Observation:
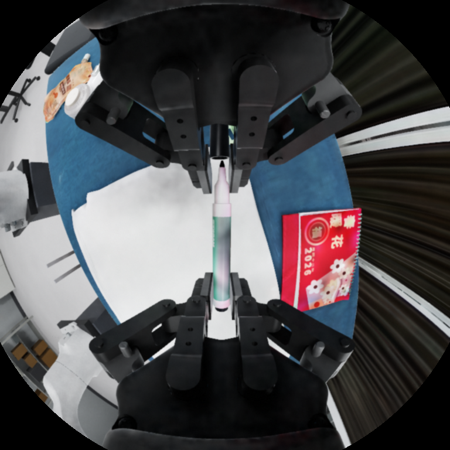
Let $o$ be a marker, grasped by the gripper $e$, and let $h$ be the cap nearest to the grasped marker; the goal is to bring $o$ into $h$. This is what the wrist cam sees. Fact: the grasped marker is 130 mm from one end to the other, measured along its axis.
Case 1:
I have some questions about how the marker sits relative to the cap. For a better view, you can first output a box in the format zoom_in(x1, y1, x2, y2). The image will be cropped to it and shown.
zoom_in(180, 120, 280, 220)
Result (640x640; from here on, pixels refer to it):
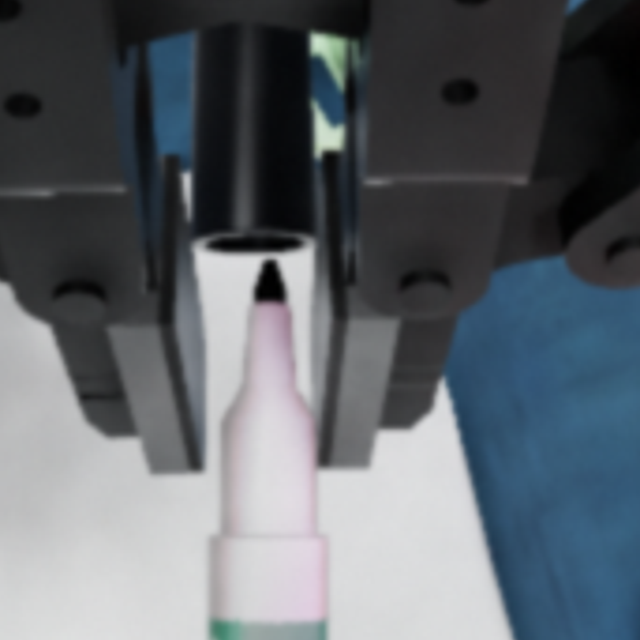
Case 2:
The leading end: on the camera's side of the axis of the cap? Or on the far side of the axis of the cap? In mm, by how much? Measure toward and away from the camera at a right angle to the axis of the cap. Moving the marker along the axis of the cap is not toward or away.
Can't tell exactly from this view: probably between 3 mm to the camera's side and 7 mm to the far side. I'd look again from closer, or from another side.
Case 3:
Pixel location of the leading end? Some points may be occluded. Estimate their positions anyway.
(270, 259)
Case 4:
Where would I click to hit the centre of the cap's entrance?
(255, 244)
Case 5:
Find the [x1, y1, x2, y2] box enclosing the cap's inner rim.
[204, 234, 305, 253]
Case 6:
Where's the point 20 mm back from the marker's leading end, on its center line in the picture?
(268, 419)
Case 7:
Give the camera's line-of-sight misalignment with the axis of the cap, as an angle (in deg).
79.1
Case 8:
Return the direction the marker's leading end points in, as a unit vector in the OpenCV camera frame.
[0.01, -0.99, -0.14]
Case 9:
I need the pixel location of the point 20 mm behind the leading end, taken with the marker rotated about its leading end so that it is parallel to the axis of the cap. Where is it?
(273, 420)
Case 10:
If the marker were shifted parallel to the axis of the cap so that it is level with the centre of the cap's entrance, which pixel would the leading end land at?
(269, 244)
